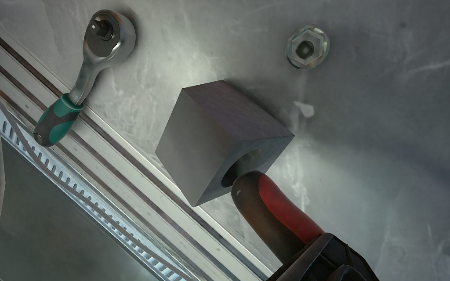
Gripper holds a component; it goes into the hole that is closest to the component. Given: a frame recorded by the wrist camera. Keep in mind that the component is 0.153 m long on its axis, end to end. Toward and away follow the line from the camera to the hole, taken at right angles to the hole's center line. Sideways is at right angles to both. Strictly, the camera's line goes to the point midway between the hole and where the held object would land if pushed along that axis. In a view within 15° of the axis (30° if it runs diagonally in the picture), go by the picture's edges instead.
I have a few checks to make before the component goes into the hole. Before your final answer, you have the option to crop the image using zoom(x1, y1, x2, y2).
zoom(160, 110, 330, 280)
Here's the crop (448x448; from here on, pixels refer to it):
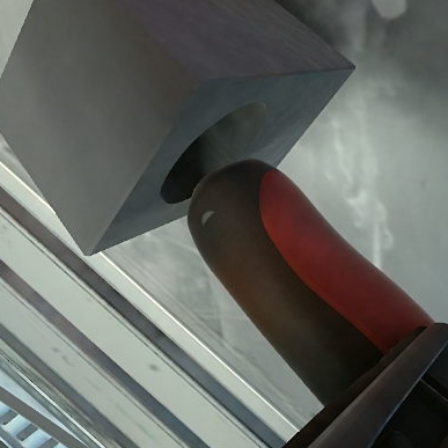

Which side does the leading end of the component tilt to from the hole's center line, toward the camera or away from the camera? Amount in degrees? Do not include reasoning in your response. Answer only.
toward, 2 degrees

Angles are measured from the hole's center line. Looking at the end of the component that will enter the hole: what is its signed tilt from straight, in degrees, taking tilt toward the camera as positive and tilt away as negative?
2°

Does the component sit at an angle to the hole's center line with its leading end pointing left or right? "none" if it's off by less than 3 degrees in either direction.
none

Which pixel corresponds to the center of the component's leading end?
[210, 179]

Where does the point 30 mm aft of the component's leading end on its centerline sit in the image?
[342, 324]

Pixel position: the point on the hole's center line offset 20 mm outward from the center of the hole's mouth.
[297, 242]

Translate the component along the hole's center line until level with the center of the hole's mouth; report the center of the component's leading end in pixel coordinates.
[200, 168]

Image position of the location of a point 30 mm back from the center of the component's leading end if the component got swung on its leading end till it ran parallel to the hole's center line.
[342, 325]
